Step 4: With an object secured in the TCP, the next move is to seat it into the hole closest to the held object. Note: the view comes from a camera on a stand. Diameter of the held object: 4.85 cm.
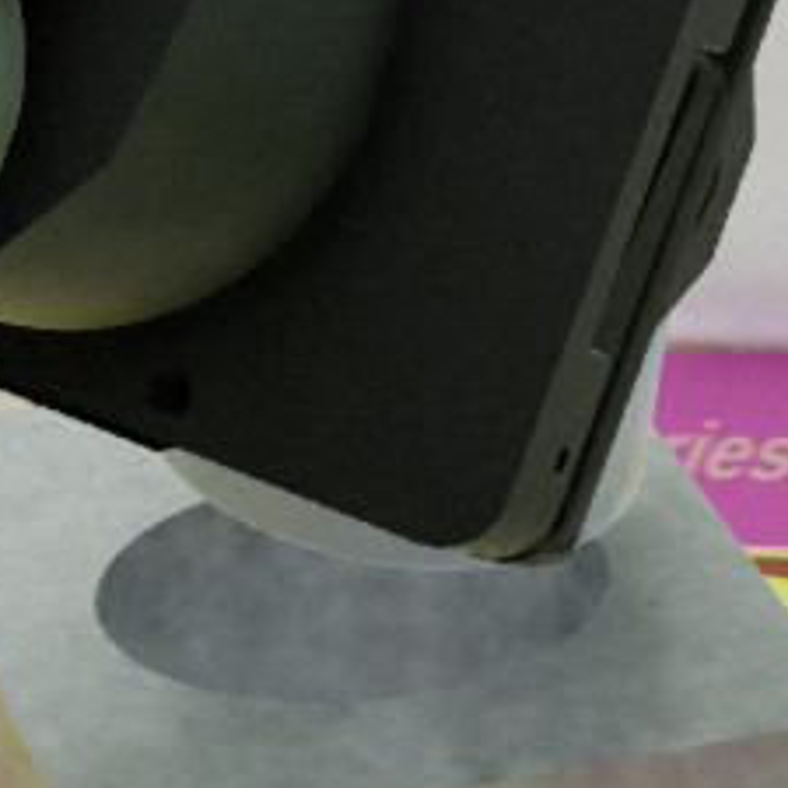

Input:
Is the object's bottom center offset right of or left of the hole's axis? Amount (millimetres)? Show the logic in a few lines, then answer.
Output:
Bottom at (388, 443), hole at (352, 583)
Gap along the axis ≈ 11.7 mm
Pushed straight in, it lands at (396, 553)
Its miss has a component of 46.6 px right
Scale that way ≈ 10.44 px/mm
Offset = 46.6 / 10.44 = 4.5 mm
Answer: Right, 4.5 mm
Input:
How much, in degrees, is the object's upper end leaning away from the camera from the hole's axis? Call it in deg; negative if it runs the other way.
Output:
-5
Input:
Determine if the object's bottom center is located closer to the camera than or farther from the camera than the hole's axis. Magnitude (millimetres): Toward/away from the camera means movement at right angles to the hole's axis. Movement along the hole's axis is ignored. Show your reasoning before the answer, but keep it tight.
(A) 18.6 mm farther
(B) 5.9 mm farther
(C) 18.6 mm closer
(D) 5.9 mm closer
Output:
Bottom at (388, 443), hole at (352, 583)
Gap along the axis ≈ 11.7 mm
Pushed straight in, it lands at (396, 553)
Its miss has a component of 27.2 px farther from the camera
Scale that way ≈ 4.64 px/mm
Offset = 27.2 / 4.64 = 5.9 mm
Answer: B
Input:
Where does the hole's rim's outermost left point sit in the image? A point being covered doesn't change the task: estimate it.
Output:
(94, 602)
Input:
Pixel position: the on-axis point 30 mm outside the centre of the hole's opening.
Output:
(330, 298)
